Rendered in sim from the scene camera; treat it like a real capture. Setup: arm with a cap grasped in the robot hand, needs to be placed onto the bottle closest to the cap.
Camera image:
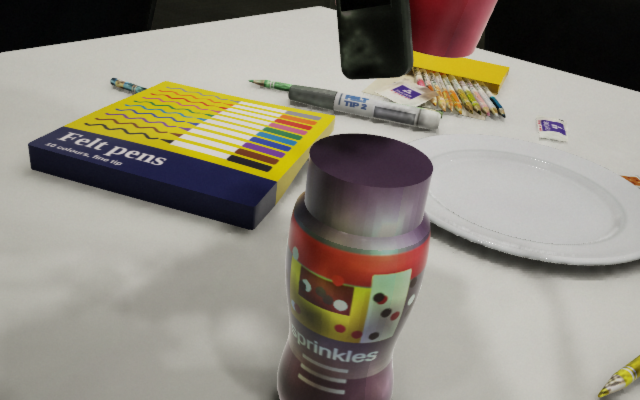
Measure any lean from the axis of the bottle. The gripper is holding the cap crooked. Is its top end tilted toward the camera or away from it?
toward
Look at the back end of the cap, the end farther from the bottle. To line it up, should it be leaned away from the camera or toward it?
Away
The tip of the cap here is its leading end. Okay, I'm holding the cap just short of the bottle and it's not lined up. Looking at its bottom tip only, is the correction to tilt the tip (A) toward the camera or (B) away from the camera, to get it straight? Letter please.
A
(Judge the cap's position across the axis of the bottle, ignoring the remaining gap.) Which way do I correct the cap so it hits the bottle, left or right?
left
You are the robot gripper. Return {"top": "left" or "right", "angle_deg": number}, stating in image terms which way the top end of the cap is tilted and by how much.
{"top": "right", "angle_deg": 11}
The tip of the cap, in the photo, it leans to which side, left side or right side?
left
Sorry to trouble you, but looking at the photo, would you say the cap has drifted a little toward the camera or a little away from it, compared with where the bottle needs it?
away
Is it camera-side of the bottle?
No.
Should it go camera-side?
Yes.
